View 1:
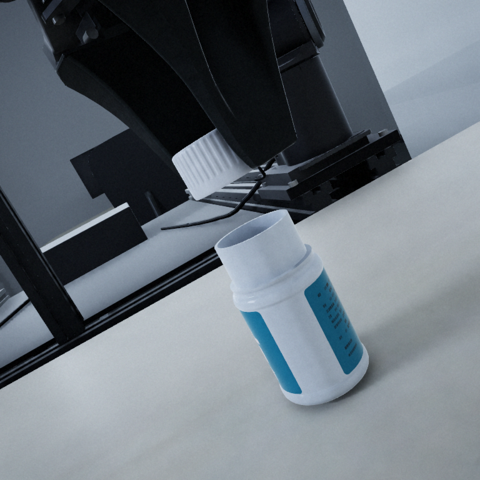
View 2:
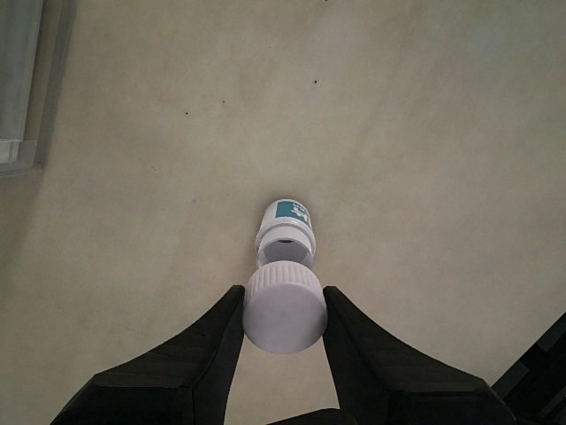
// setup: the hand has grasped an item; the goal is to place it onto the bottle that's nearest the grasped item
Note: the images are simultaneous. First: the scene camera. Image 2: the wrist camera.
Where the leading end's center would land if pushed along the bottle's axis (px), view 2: (284, 272)
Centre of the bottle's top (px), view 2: (284, 263)
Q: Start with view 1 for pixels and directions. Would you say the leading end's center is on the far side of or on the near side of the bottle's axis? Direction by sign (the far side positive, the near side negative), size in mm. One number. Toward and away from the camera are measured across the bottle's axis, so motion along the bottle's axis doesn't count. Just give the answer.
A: 2.6
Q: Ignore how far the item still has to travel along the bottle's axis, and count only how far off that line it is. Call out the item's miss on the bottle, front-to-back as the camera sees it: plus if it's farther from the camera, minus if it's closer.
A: +2.6 mm
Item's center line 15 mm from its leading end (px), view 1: (216, 141)
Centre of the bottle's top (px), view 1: (250, 229)
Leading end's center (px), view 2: (283, 294)
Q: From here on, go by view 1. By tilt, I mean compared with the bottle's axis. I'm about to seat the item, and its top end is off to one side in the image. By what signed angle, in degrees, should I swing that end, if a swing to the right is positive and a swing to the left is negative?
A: 3.0°
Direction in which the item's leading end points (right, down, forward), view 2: [-0.04, -0.28, 0.96]
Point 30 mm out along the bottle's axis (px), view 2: (283, 298)
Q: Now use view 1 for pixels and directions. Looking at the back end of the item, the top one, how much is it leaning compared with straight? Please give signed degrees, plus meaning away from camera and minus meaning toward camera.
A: +2.5°
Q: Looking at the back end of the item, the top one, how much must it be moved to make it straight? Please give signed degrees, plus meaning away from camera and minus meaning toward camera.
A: -2.5°
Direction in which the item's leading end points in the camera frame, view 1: [0.50, 0.85, 0.17]
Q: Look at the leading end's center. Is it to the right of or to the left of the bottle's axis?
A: Right
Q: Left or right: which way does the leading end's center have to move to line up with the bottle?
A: Left
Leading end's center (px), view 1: (236, 176)
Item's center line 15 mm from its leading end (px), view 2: (284, 316)
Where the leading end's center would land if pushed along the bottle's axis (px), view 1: (260, 222)
